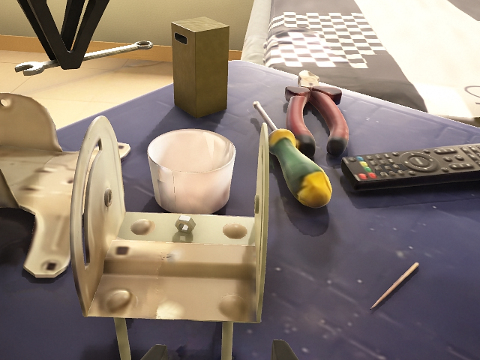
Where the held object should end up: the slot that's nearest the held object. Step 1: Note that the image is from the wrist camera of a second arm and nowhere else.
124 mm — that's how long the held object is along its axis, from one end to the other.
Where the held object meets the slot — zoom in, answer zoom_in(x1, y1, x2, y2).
zoom_in(80, 0, 230, 150)
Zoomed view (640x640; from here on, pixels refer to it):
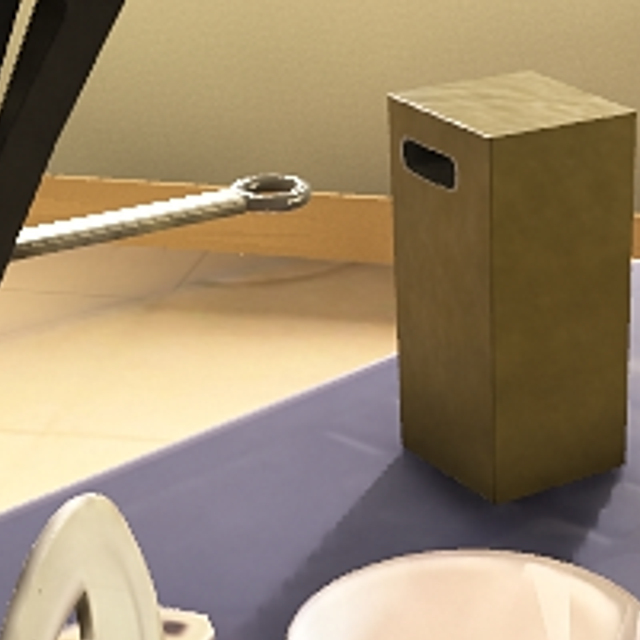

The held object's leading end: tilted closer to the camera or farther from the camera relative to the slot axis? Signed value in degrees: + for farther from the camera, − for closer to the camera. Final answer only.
-1.8
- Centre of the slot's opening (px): (429, 164)
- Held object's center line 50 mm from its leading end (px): (95, 228)
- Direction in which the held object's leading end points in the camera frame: [0.78, -0.34, 0.52]
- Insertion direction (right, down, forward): [0.77, -0.33, 0.55]
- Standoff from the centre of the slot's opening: 32 mm
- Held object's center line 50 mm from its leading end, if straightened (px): (96, 225)
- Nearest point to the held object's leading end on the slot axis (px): (307, 187)
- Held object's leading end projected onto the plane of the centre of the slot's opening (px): (428, 163)
